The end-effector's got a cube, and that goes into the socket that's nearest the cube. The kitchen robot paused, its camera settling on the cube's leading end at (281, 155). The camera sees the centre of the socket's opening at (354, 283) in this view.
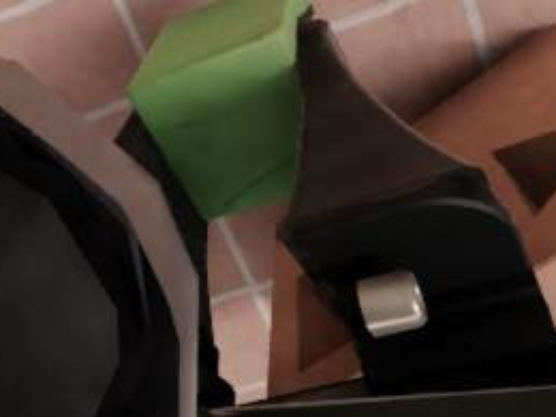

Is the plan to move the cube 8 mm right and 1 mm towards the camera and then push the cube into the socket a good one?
Not yet. That move goes the wrong way. Tilt the cube's tail end 12° left and 13° away from the camera, pivoting on its leading end. Twist it 11° counterclockwise, as seen from its tail end. Shift the cube 8 mm left and 1 mm towards the camera. Then push it straight in.
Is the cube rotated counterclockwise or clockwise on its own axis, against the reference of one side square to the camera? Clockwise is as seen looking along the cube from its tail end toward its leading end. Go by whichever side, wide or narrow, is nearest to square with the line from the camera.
clockwise
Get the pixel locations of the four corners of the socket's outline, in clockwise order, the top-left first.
(296, 277), (403, 204), (430, 291), (296, 375)
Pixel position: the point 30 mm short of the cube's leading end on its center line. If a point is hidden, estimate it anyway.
(222, 46)
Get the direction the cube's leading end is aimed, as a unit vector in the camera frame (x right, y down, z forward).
[0.44, 0.80, 0.41]
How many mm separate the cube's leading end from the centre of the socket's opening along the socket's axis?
36 mm
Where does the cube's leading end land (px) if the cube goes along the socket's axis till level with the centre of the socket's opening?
(377, 259)
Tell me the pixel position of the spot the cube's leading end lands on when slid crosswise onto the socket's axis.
(256, 180)
